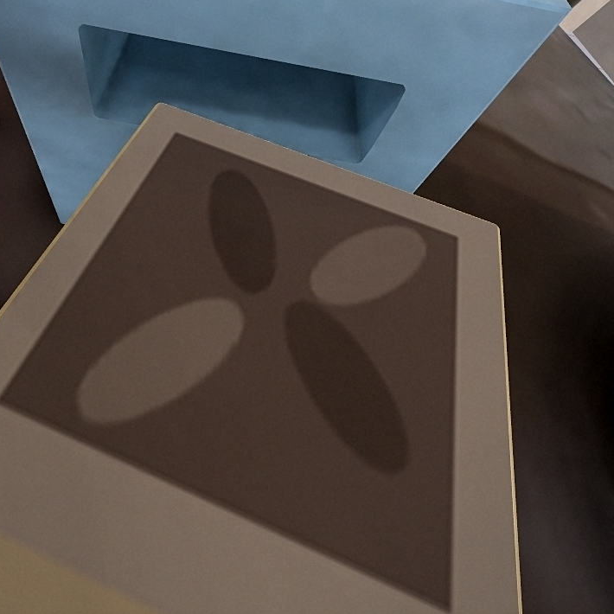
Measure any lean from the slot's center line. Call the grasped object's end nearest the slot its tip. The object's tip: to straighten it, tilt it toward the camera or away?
Toward, by 5°.

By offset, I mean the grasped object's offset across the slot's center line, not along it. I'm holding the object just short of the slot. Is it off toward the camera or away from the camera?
It's off away from the camera.

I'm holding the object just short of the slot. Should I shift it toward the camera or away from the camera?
I should shift it toward the camera.

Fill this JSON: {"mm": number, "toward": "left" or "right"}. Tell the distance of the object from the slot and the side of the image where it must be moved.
{"mm": 14.1, "toward": "left"}

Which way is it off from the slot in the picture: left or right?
Right

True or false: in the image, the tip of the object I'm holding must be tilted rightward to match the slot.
False

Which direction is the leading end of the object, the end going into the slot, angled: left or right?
right

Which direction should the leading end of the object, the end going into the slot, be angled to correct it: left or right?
left
